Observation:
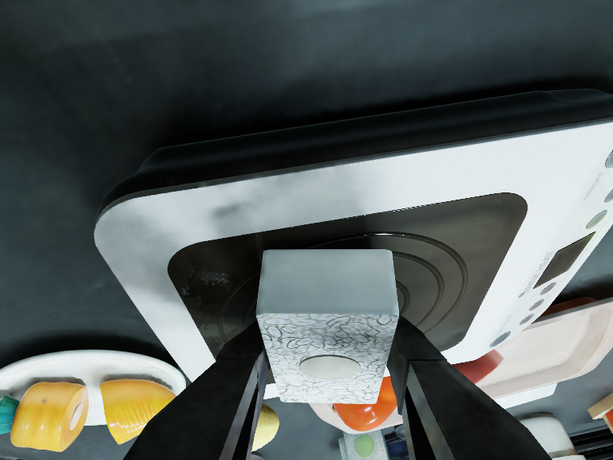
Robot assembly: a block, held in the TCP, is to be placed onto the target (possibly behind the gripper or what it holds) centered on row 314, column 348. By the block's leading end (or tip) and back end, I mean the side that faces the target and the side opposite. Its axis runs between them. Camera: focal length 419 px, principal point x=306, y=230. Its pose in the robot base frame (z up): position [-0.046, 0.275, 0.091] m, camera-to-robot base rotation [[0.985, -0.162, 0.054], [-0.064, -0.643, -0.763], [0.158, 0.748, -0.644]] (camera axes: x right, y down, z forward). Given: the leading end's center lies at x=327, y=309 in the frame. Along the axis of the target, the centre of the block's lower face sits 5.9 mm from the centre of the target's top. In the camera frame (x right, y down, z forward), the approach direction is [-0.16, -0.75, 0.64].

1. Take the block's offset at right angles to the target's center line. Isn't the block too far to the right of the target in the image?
No

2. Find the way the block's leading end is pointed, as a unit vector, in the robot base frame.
[0.19, 0.01, -0.98]

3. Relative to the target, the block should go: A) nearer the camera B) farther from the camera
B

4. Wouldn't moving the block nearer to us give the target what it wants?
No

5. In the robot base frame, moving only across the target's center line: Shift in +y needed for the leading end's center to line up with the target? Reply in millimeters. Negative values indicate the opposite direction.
-17.0

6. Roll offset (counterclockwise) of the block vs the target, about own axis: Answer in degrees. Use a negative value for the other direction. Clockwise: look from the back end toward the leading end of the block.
-1

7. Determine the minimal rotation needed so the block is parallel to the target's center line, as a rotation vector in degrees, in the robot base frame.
[-1, 11, 0]

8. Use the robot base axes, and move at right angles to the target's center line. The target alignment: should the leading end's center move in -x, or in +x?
+x

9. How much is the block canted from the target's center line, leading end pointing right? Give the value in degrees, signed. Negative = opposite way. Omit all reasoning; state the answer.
11

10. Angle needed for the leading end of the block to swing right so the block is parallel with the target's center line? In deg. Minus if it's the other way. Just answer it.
-11

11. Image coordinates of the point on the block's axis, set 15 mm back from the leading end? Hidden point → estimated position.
x=327, y=351

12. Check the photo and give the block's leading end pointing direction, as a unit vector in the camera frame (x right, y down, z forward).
[0.03, -0.77, 0.63]

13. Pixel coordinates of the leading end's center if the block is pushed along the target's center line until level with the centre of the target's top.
x=324, y=295
